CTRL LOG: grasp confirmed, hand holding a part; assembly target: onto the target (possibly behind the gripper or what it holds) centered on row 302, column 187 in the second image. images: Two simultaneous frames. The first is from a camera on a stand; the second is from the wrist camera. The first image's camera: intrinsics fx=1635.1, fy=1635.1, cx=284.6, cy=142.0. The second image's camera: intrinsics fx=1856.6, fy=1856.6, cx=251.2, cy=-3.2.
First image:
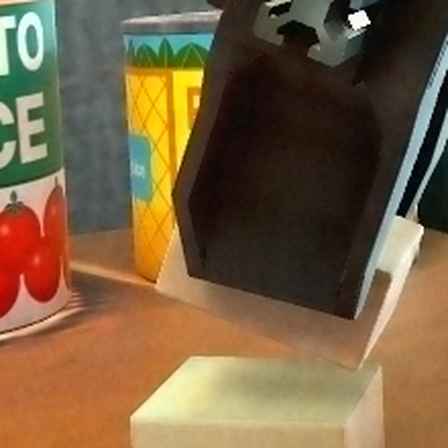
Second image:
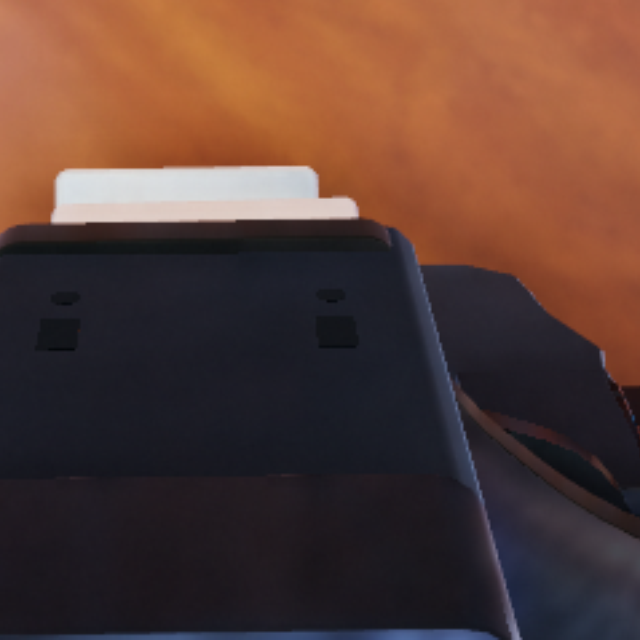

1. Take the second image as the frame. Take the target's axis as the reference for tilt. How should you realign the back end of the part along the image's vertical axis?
Tilt it up

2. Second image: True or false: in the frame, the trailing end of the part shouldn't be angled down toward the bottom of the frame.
True

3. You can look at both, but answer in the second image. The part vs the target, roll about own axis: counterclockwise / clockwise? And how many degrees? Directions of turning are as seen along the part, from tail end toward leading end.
Counterclockwise, 1°

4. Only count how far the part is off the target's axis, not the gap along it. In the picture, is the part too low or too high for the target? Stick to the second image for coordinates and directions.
It's too low in the picture.

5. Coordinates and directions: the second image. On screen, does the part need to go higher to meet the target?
Yes
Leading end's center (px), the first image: [278, 303]
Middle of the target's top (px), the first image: [260, 386]
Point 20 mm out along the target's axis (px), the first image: [254, 248]
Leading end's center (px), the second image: [207, 331]
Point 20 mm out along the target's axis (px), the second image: [183, 309]
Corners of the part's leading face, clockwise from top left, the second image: [52, 202], [356, 195], [356, 454], [64, 462]
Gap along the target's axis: 11.4 mm
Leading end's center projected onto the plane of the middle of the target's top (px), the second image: [208, 326]
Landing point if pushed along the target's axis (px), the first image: [282, 382]

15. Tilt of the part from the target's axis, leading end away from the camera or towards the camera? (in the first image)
Away
